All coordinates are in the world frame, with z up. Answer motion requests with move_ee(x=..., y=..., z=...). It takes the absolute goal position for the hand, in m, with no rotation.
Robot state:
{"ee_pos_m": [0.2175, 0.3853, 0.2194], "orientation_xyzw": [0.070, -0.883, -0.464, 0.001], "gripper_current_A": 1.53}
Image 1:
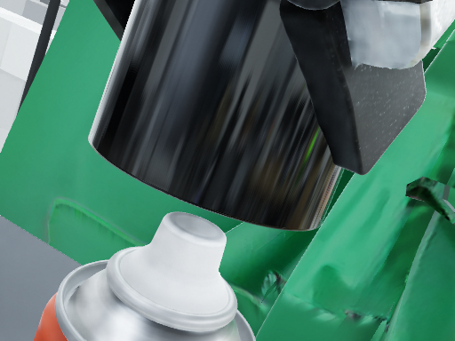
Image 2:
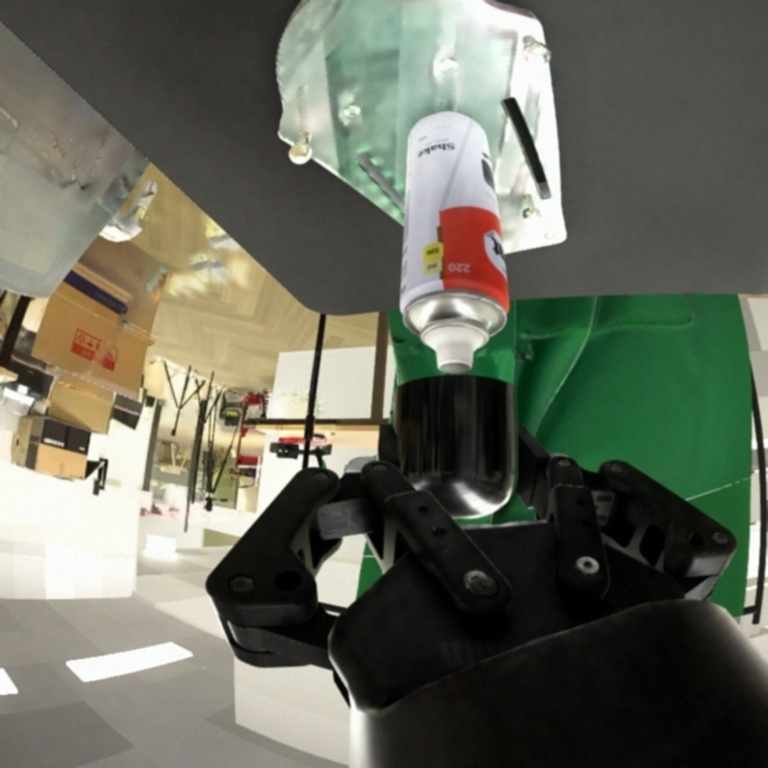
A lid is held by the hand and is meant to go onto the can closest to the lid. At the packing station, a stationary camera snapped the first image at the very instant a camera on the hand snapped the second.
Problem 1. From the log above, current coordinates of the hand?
[0.2175, 0.3853, 0.2194]
